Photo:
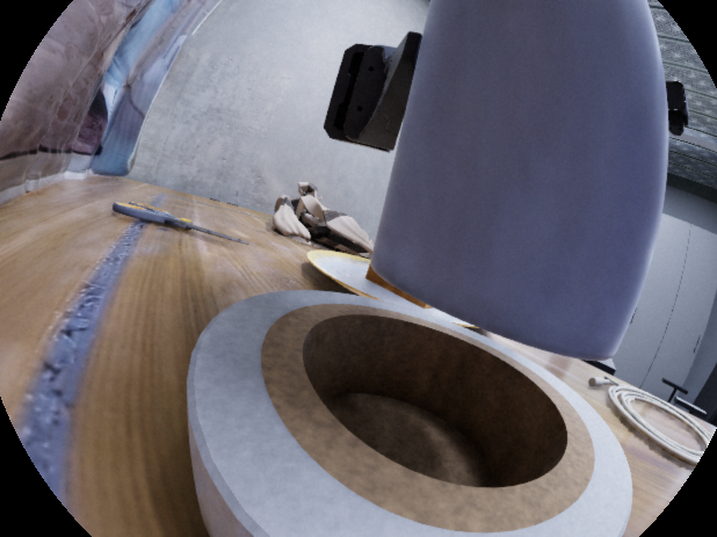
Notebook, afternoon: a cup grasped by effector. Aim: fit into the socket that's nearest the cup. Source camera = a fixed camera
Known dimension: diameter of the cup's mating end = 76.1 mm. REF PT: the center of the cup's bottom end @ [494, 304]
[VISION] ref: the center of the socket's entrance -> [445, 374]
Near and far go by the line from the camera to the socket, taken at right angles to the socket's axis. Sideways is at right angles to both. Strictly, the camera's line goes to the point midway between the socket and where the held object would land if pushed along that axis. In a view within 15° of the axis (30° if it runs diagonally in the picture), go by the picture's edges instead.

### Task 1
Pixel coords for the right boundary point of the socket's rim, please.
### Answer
[565, 423]

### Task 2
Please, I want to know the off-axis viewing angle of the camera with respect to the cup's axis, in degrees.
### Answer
83 deg

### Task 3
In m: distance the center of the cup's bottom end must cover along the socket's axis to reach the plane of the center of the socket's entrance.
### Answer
0.022 m

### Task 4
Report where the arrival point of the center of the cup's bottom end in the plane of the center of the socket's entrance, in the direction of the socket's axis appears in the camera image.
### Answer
[462, 372]

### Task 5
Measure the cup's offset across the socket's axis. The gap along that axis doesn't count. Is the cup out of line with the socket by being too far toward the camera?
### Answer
No

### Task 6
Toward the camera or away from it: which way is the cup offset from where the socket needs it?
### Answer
Away

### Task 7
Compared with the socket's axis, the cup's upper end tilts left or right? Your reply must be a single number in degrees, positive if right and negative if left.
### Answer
-1
